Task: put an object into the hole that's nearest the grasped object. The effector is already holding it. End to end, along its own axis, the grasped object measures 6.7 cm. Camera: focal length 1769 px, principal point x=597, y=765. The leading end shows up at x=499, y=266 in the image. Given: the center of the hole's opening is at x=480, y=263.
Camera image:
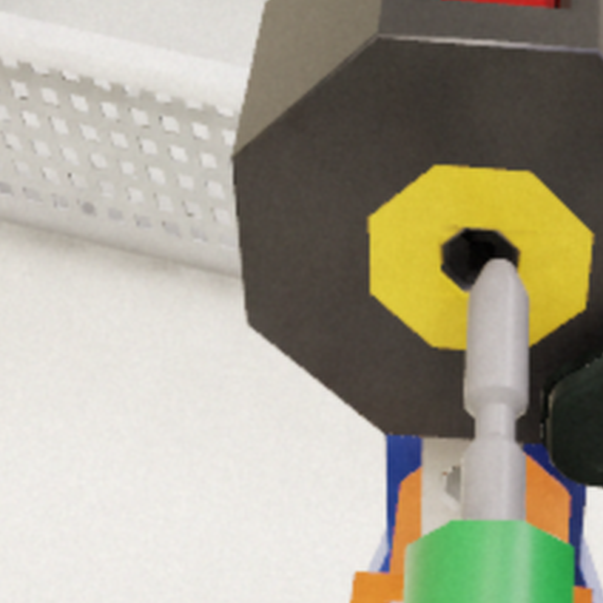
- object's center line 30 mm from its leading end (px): x=492, y=529
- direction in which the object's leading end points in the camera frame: [0.00, -0.92, 0.40]
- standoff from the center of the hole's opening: 0.0032 m
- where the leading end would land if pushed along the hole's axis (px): x=500, y=246
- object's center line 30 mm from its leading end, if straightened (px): x=489, y=480

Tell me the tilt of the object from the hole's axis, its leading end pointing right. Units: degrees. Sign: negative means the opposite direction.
-1

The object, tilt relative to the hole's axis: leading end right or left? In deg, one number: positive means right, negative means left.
-1

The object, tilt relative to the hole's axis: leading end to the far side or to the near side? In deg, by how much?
near side, 13 deg

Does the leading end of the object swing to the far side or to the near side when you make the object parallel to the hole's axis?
far side
